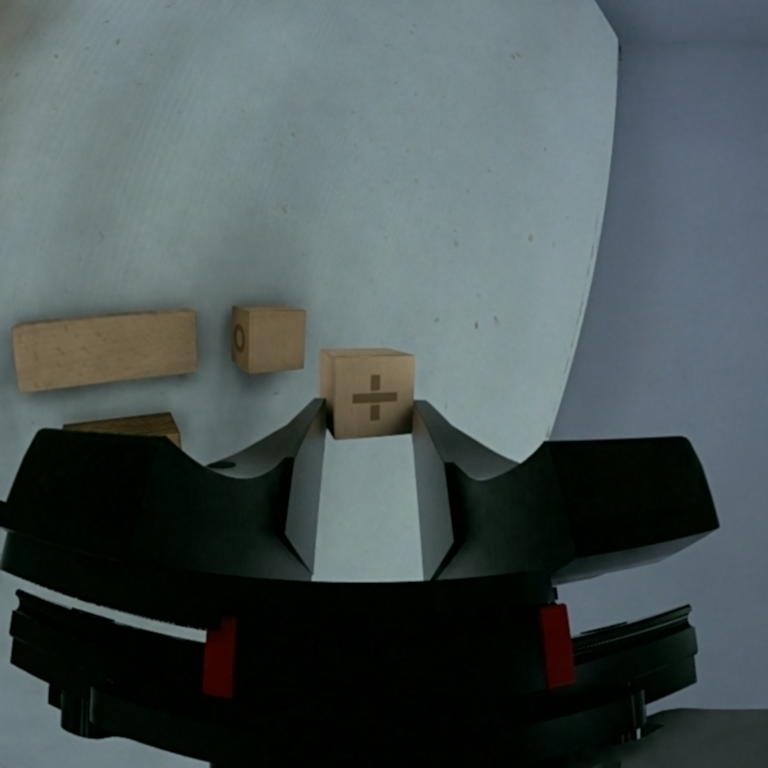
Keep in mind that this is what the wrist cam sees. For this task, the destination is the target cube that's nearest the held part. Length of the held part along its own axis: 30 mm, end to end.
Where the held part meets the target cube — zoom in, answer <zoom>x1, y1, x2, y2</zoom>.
<zoom>230, 270, 480, 520</zoom>
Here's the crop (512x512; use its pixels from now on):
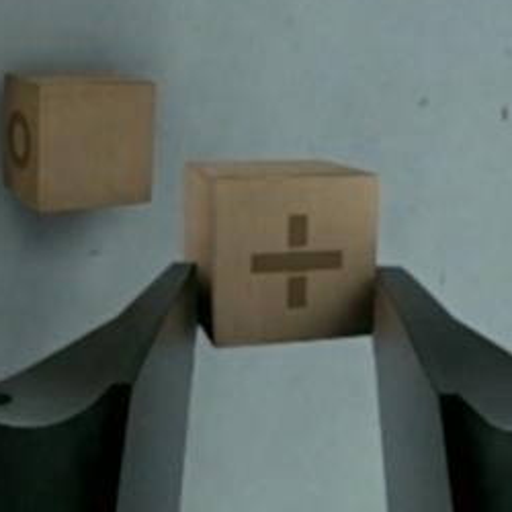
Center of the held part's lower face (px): (254, 231)
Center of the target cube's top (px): (98, 146)
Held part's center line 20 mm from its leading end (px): (281, 250)
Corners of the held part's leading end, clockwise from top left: (182, 161), (324, 159), (321, 297), (184, 305)
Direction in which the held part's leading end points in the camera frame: [-0.32, -0.17, 0.93]
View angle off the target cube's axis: 25.2°
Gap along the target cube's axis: 42 mm
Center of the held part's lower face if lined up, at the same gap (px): (183, 183)
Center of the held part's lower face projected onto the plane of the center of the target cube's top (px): (161, 188)

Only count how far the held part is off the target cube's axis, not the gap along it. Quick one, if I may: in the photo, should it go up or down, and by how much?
Up, 3 mm

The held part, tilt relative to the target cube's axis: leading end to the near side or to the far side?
Far side

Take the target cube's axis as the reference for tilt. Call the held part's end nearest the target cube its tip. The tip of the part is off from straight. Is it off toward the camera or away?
away

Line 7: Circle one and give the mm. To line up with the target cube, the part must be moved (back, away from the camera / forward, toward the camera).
Forward, toward the camera, 20 mm

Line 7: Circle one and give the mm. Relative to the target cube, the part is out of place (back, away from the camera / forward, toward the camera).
Back, away from the camera, 20 mm
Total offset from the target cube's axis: 21 mm
